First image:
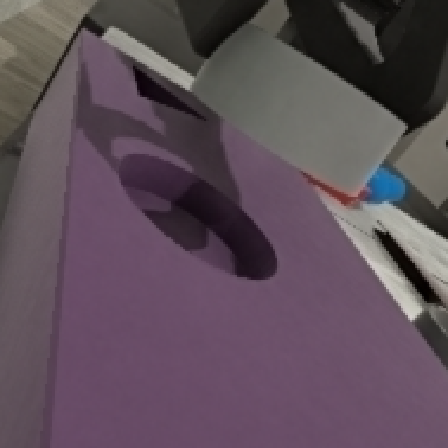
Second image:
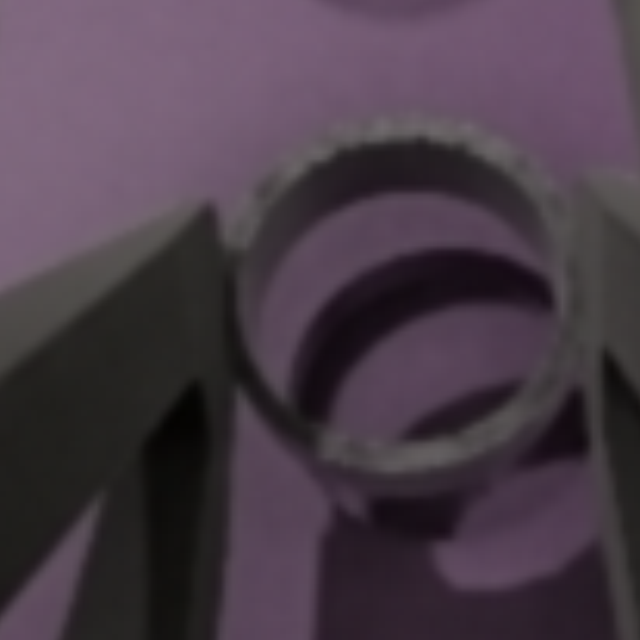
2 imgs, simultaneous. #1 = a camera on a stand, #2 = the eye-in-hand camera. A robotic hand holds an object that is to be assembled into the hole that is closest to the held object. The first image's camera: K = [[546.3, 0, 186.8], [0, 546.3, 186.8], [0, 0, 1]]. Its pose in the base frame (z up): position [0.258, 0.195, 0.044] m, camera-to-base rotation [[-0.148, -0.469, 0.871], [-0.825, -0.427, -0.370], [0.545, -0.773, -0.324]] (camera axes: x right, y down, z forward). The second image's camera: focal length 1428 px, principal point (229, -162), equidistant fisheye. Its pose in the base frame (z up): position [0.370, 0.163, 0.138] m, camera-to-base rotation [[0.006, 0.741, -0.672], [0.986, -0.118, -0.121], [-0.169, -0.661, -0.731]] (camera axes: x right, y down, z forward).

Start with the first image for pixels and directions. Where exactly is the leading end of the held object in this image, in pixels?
(272, 139)

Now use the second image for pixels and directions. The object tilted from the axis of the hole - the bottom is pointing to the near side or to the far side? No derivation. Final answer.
far side

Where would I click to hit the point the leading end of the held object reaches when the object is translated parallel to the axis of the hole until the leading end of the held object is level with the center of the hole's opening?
(418, 389)

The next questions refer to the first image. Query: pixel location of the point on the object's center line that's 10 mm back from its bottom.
(314, 77)

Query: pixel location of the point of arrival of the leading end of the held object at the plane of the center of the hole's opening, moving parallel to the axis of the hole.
(213, 219)

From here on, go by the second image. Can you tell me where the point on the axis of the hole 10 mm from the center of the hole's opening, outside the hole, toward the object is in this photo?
(440, 349)

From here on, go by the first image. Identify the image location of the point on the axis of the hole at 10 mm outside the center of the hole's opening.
(239, 158)

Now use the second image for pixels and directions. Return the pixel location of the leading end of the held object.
(407, 328)

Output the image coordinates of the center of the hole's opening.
(445, 389)

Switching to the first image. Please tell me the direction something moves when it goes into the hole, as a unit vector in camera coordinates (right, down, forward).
[-0.55, 0.77, 0.32]

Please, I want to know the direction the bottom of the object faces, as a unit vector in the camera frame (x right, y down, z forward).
[-0.53, 0.82, 0.24]

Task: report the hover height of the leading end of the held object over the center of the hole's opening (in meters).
0.015 m

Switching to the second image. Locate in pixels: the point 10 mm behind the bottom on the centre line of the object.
(400, 290)

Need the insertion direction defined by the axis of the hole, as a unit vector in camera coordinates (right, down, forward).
[0.17, 0.66, 0.73]

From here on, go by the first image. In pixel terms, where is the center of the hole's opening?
(200, 211)

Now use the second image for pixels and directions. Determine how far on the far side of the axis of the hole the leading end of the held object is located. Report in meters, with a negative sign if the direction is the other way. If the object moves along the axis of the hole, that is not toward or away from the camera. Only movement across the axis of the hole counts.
0.000

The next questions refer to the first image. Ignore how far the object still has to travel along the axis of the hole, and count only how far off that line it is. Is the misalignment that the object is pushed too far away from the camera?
Yes
